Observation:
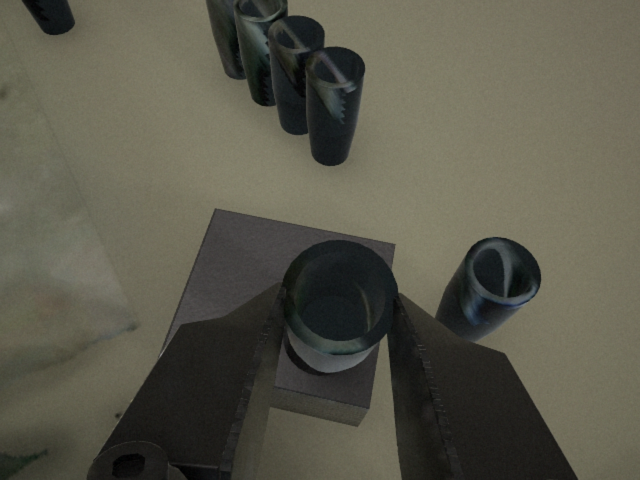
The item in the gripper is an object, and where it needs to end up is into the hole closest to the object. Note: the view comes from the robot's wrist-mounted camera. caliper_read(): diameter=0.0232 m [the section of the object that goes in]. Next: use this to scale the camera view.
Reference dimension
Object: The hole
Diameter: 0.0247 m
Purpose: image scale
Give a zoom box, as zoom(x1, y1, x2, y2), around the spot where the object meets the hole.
zoom(190, 190, 480, 480)
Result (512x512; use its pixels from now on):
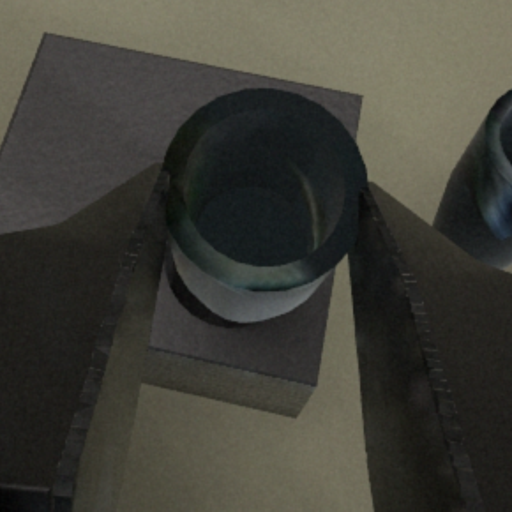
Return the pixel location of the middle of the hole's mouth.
[233, 258]
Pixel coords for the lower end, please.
[244, 265]
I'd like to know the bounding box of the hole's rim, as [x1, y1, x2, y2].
[164, 194, 302, 328]
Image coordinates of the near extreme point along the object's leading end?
[238, 323]
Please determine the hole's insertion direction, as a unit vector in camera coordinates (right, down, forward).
[-0.02, 0.48, 0.88]
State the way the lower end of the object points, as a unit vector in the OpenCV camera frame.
[-0.03, 0.37, 0.93]
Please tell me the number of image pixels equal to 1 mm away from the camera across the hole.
5.4
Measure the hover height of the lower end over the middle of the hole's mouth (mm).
8.0 mm
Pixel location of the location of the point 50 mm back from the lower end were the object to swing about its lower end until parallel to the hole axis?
[261, 139]
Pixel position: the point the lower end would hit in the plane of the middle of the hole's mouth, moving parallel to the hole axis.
[243, 278]
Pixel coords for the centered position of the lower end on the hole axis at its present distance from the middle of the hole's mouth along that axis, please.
[234, 244]
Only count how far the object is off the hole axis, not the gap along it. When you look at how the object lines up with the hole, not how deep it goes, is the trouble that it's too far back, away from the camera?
No
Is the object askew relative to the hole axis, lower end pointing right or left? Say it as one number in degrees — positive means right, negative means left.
-1
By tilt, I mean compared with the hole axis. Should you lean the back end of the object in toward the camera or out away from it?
away
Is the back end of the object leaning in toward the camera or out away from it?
toward
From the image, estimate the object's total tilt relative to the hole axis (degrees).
7°
